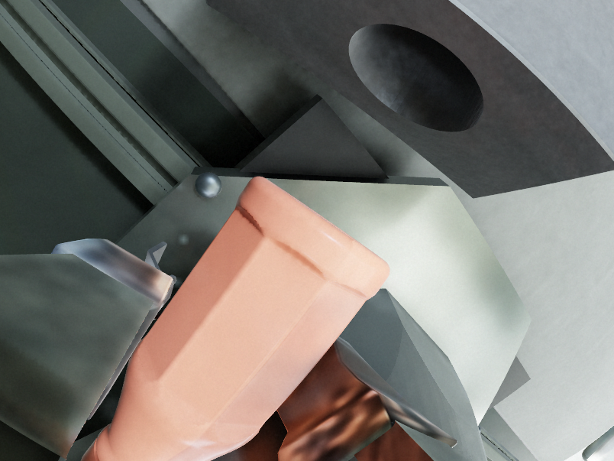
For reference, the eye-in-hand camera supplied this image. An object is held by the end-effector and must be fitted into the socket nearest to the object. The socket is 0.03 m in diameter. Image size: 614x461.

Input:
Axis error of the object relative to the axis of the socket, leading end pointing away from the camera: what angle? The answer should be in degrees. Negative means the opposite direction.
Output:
-10.0

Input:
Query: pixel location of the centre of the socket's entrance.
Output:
(413, 82)

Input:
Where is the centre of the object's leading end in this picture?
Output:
(325, 219)

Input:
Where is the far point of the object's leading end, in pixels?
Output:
(325, 218)

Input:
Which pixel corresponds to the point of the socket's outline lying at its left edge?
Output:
(349, 43)

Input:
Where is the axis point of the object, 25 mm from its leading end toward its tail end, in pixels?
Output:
(243, 332)

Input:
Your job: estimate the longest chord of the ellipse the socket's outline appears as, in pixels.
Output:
152

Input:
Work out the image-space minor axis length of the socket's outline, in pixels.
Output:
82

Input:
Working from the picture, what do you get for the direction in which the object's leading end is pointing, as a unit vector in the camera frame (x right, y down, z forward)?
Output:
[0.57, -0.82, -0.01]

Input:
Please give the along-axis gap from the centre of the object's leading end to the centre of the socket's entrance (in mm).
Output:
32

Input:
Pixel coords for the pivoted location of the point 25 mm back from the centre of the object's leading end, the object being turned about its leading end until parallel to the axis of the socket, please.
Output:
(239, 337)

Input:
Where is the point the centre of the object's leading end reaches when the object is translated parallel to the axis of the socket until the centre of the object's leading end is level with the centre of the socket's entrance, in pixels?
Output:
(413, 82)
